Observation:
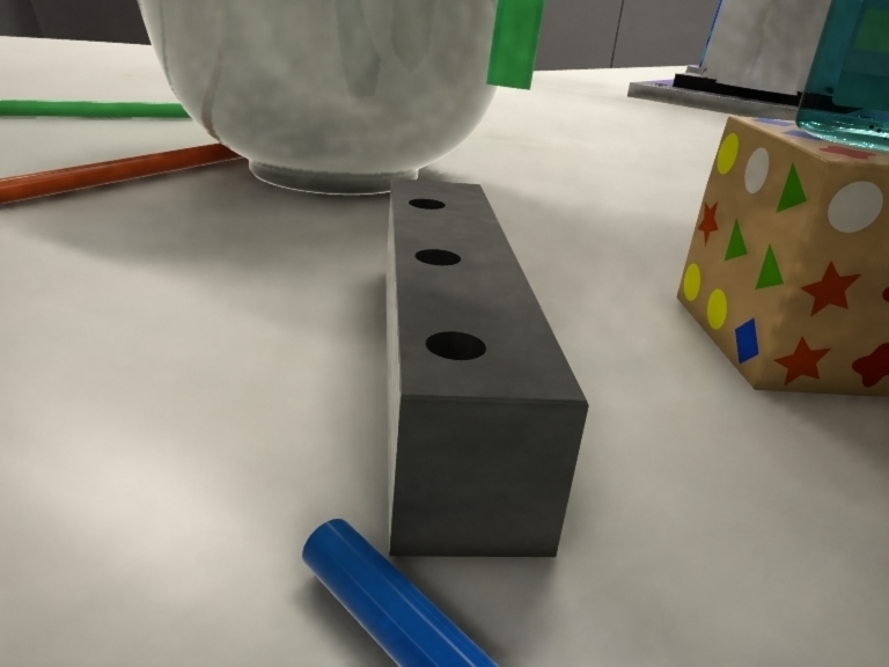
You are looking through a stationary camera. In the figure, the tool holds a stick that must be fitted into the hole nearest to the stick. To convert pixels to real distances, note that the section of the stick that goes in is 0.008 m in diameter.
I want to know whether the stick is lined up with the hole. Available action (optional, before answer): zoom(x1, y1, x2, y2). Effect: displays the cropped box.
zoom(220, 0, 630, 410)
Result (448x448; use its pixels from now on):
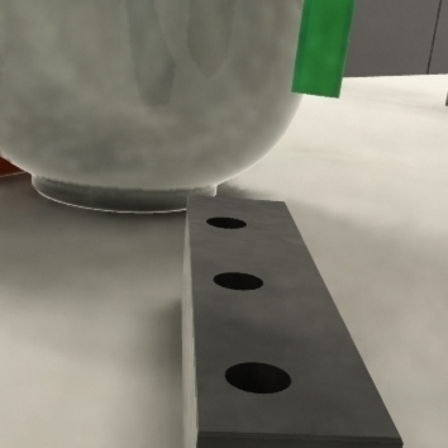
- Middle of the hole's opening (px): [238, 281]
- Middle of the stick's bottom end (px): [315, 95]
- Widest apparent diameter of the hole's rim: 51 px
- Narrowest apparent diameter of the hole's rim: 18 px
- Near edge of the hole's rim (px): [236, 290]
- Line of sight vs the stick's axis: 89°
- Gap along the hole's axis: 33.9 mm
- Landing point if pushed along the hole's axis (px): [291, 287]
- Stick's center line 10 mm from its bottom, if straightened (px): [323, 28]
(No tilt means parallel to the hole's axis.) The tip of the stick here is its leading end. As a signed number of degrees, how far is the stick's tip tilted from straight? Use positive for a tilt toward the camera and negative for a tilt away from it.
+5°
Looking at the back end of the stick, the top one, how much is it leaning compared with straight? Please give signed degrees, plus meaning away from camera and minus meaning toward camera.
+5°
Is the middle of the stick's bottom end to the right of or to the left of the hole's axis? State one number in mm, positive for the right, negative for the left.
9.9
